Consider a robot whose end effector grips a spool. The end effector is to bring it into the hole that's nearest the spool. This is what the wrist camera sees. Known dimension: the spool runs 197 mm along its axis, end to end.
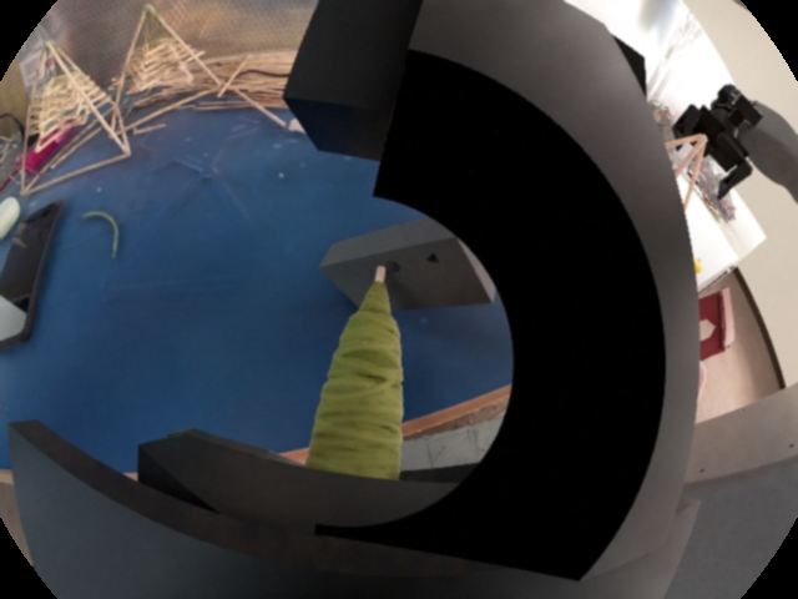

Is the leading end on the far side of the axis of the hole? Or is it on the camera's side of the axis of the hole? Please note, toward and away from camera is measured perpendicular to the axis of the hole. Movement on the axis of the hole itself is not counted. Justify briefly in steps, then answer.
Leading end at (381, 267), hole at (392, 266)
Gap along the axis ≈ 1.1 mm
Pushed straight in, it lands at (382, 266)
Its miss has a component of 4.1 px away from the camera
Scale that way ≈ 1.18 px/mm
Offset = 4.1 / 1.18 = 3.5 mm
Final answer: far side

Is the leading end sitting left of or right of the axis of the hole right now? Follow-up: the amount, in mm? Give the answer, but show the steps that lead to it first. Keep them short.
Leading end at (381, 267), hole at (392, 266)
Gap along the axis ≈ 1.1 mm
Pushed straight in, it lands at (382, 266)
Its miss has a component of 9.2 px left
Scale that way ≈ 1.99 px/mm
Offset = 9.2 / 1.99 = 4.6 mm
Final answer: left, 4.6 mm

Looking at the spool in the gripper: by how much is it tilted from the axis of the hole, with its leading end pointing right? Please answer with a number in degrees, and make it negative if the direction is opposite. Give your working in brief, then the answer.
Leading end at (381, 267)
50 mm back along its center line: (367, 362)
If it were straight, that would be at (342, 355)
The difference has a component of 25.3 px right
At about 2.34 px/mm, that's 25.3 / 2.34 = 10.8 mm
Its back end leans asin(10.8 / 50) = 12° that way, so its leading end points left
Final answer: -12
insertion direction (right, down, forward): [0.31, -0.80, 0.52]
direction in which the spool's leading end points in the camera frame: [0.09, -0.85, 0.51]
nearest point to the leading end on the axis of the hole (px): (391, 267)
